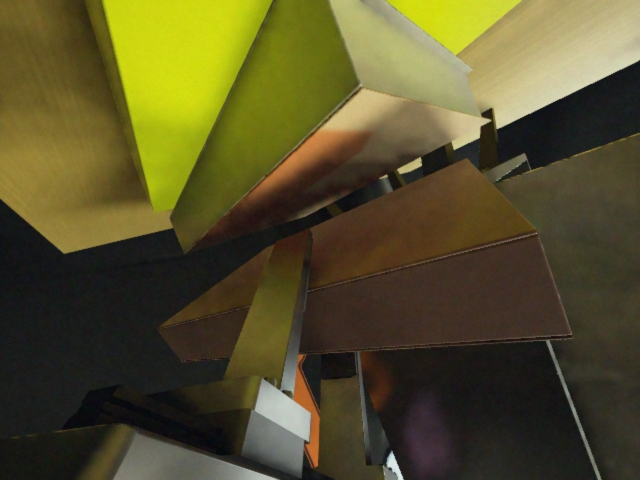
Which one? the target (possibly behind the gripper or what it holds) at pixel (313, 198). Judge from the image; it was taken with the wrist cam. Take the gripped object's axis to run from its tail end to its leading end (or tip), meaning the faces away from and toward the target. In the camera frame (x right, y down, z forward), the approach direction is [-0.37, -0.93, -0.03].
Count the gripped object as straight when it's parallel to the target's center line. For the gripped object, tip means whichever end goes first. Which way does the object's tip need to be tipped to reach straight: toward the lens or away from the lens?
Away from the lens, by 9°.

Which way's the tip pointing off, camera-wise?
Toward the camera.

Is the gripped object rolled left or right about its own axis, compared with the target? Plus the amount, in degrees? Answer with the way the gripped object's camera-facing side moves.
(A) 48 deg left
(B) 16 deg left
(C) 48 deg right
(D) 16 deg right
D

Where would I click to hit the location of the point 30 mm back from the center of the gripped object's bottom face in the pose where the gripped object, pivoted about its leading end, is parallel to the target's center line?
x=321, y=275

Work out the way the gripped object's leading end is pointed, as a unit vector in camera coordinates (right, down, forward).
[-0.48, -0.86, -0.19]

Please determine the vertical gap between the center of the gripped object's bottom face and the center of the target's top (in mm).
36.6 mm

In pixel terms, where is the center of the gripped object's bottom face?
x=309, y=244

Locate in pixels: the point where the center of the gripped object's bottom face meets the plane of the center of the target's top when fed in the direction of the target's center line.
x=293, y=206

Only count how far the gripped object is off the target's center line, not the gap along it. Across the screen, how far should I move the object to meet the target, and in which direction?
18.6 mm to the right

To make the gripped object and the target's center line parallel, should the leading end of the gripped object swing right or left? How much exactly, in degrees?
right, 7 deg

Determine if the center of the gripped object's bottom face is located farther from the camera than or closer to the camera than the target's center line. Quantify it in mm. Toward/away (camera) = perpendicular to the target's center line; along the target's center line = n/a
Unclear from this view: probably between 8.0 mm closer and 16.0 mm farther. I'd look again from closer, or from another side.
